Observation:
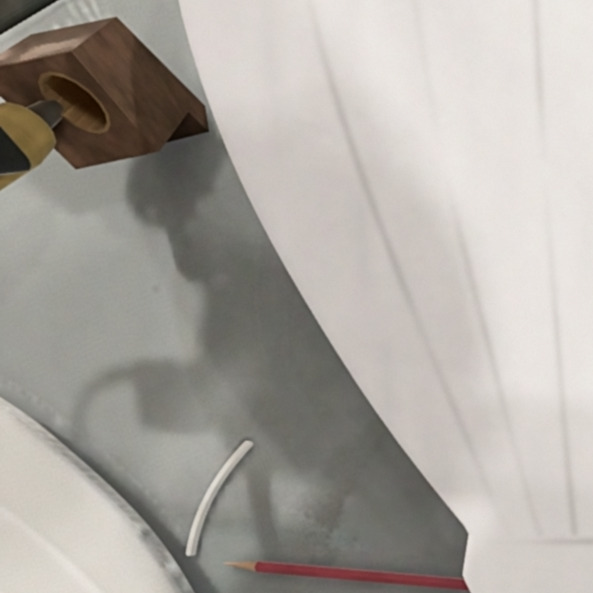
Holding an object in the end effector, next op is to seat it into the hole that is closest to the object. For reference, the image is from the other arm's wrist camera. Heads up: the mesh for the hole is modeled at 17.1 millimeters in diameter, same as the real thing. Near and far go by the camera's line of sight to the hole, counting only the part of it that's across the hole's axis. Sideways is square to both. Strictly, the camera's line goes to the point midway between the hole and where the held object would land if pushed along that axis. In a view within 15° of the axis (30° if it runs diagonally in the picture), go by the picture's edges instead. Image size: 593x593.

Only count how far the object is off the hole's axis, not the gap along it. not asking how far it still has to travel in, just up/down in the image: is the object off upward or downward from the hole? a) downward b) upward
b
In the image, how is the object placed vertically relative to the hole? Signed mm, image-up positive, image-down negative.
+2.4 mm
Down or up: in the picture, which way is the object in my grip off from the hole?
up
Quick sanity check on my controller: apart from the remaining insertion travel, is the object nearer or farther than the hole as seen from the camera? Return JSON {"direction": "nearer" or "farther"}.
{"direction": "farther"}
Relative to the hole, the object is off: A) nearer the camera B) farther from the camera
B
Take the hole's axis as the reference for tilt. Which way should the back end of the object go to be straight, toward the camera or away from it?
Toward the camera, by 8°.
